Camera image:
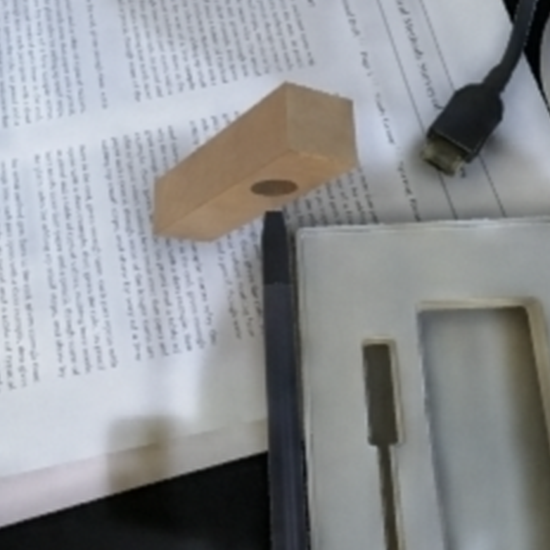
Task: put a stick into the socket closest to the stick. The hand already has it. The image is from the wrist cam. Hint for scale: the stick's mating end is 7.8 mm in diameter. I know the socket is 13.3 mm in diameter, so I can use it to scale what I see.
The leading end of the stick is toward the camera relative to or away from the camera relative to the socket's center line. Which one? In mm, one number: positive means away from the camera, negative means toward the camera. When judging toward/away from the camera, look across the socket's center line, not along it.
2.0
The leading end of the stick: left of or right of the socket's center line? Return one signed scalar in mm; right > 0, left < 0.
-0.4
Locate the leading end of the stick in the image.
x=273, y=209
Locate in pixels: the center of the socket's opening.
x=274, y=188
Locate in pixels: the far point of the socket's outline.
x=274, y=196
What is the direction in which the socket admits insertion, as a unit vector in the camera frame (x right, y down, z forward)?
[-0.03, -0.93, 0.37]
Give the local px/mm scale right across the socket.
3.6
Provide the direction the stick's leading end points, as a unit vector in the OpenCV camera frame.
[-0.04, -0.93, 0.37]
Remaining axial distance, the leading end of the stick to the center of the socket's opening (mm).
5.5 mm
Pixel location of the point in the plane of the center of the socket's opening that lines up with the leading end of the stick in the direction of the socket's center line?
x=272, y=190
